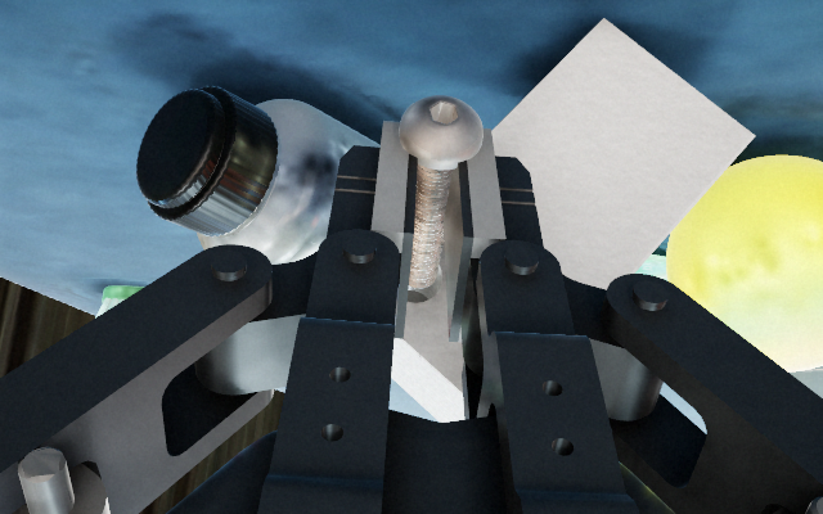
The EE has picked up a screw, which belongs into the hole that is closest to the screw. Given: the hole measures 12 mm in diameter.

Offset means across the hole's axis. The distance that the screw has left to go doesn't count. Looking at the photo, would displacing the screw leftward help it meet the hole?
Yes
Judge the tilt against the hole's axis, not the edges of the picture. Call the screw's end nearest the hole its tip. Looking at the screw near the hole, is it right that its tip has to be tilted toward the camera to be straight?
No
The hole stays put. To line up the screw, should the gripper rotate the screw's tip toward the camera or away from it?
Rotate the tip 14° away from the camera.
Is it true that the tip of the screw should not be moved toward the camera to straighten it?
Yes
